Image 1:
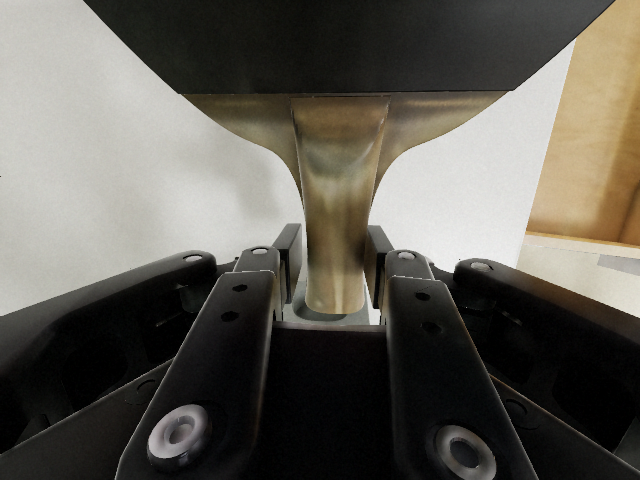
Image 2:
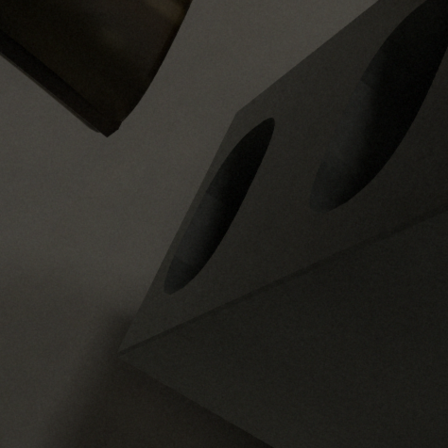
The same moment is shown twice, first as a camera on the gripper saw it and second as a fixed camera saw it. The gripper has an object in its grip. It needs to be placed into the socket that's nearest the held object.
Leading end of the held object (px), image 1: (334, 299)
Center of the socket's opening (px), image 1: (320, 303)
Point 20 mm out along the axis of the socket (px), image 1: (321, 283)
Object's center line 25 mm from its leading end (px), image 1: (335, 268)
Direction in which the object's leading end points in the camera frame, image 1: [0.02, 0.75, 0.66]
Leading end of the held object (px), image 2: (153, 56)
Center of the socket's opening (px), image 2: (218, 205)
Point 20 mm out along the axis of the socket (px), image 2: (127, 146)
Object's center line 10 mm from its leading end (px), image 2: (103, 20)
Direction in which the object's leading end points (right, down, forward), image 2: [0.79, 0.48, 0.39]
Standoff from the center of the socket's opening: 2.57 cm
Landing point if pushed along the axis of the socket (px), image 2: (276, 141)
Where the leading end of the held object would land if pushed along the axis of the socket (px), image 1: (332, 326)

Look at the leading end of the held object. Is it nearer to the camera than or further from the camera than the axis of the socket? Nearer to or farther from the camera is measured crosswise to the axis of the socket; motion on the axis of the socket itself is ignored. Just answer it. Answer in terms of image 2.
Nearer

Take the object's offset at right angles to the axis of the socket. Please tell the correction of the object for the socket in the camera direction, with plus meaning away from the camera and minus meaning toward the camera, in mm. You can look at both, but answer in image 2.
+10.3 mm

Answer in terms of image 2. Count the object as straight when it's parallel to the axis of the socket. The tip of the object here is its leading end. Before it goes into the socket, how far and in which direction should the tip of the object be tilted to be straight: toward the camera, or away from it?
4° toward the camera

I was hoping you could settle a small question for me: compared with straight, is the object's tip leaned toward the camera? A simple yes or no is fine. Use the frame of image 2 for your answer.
No

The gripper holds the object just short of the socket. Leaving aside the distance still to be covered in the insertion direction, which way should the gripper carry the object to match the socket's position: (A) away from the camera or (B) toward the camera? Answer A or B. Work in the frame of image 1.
A

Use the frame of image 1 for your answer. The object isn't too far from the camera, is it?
No, it isn't.
